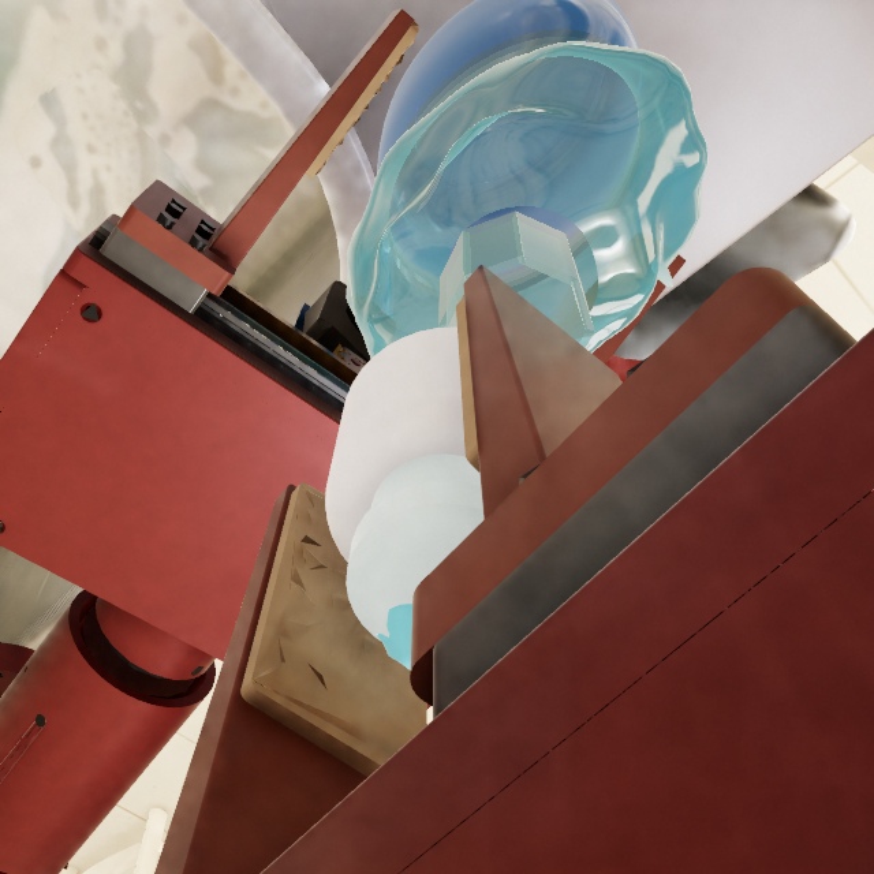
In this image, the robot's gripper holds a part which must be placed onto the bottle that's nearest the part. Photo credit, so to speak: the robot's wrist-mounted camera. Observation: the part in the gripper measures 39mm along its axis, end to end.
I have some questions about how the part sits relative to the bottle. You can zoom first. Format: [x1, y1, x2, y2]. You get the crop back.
[240, 230, 750, 740]
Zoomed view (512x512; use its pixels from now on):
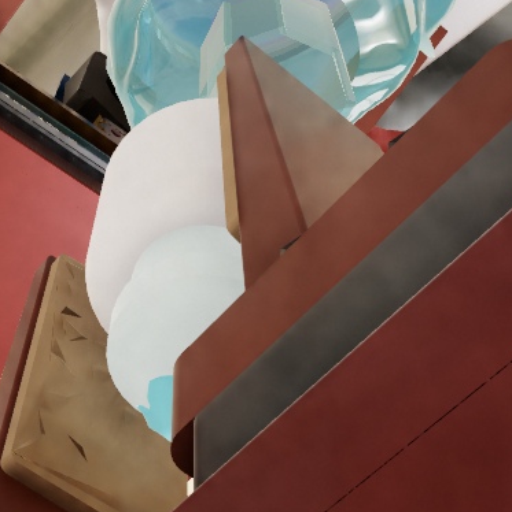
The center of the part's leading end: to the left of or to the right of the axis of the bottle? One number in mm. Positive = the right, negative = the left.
-10.6
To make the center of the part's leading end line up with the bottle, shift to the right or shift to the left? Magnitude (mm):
10.6 mm right
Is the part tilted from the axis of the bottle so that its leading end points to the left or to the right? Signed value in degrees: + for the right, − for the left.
-1
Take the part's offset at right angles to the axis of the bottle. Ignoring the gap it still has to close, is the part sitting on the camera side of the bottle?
No
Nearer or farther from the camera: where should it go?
nearer
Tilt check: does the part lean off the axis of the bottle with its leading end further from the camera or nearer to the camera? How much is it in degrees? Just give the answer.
6° further
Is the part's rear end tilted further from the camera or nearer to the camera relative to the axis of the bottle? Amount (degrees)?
6° nearer
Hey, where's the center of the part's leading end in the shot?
(213, 202)
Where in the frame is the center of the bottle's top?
(277, 100)
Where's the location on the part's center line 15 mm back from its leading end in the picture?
(213, 258)
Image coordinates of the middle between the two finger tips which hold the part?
(201, 214)
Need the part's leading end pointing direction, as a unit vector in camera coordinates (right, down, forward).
[0.01, -0.47, 0.88]
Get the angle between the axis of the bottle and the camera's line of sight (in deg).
27
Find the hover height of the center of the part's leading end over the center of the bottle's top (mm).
28.2
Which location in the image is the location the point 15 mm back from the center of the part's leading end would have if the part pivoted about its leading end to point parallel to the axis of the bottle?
(213, 268)
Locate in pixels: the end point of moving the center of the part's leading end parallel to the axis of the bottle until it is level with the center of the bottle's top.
(213, 109)
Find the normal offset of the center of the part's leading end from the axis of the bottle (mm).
10.6
